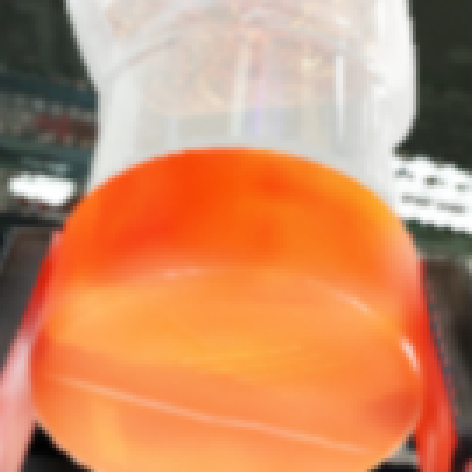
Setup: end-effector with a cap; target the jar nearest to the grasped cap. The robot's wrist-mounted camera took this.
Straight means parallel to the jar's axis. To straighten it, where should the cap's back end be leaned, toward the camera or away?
It should be leaned away from the camera.
